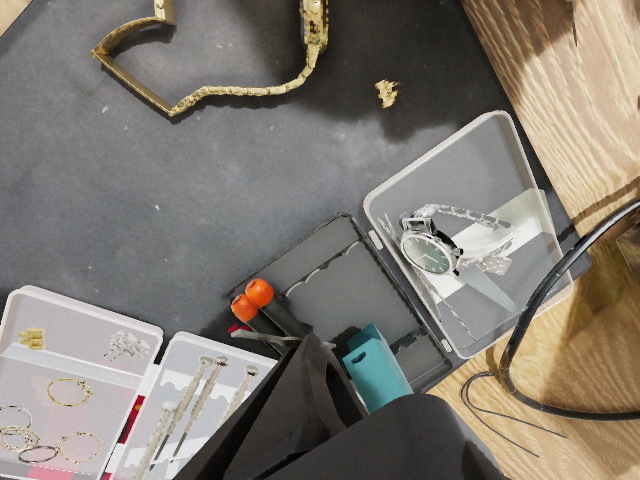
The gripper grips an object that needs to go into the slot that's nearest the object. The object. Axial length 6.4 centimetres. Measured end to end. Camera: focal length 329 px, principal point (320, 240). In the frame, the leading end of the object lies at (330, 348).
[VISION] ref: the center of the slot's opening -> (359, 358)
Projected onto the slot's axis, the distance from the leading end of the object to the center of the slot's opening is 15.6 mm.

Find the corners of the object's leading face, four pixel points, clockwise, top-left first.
(323, 349), (336, 344), (337, 346), (324, 352)
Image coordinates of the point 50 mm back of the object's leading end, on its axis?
(264, 337)
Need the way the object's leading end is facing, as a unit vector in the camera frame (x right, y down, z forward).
[0.46, 0.34, 0.82]
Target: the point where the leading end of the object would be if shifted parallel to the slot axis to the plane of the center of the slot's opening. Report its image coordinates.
(344, 350)
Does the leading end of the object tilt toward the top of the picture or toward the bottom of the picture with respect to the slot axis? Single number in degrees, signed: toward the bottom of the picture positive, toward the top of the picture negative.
-1
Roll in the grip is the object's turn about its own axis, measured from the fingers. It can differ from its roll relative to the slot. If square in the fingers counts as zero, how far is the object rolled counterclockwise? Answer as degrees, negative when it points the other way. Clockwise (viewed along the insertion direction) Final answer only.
-11
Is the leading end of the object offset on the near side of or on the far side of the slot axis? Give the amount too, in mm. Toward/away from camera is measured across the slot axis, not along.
Far side, 8.2 mm
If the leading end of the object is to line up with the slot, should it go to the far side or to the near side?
Near side
